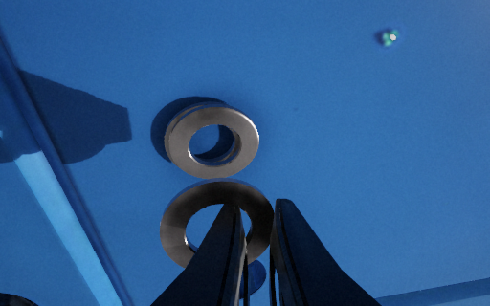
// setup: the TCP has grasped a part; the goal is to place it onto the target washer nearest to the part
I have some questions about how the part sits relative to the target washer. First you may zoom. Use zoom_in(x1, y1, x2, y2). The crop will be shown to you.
zoom_in(70, 56, 320, 306)
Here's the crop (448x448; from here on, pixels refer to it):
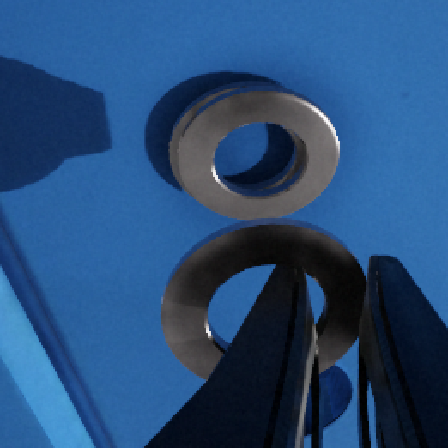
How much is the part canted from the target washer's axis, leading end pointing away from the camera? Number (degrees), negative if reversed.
10.4
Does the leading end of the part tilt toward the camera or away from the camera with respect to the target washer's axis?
Away
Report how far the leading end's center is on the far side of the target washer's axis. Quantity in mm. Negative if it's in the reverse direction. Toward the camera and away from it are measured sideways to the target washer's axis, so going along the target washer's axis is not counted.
0
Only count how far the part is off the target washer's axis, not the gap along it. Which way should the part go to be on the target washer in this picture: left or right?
right
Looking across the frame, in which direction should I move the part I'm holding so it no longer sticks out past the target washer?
To the right.
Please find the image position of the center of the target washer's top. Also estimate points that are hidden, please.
(260, 162)
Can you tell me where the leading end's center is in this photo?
(266, 303)
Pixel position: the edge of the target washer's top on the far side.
(267, 222)
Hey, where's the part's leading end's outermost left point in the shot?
(162, 320)
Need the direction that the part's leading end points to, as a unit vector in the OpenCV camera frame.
[-0.16, -0.46, 0.87]
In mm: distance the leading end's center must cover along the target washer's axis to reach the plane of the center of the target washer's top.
34 mm
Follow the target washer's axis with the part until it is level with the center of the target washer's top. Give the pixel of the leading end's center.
(249, 164)
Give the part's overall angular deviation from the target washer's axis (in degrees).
10.6
